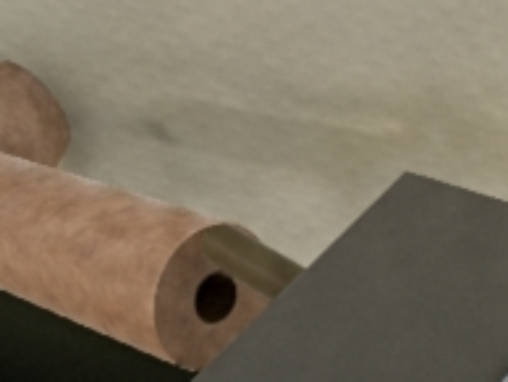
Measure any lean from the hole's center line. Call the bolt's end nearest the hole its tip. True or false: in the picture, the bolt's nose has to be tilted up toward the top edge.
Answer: False

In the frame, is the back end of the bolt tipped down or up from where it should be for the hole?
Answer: down

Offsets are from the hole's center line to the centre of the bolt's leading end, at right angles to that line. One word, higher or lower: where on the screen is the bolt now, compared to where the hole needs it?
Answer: higher

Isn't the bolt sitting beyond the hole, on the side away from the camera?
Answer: No

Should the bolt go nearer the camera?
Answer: No

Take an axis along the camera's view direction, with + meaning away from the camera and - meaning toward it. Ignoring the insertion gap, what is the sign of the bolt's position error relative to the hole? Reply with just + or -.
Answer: -

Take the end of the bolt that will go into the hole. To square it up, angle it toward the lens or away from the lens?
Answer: Toward the lens

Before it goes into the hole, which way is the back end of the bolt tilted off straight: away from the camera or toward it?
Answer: The back end is tilted 4° toward the camera.

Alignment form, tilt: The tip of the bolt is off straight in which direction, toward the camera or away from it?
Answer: The tip is off straight by 4° away from the camera.
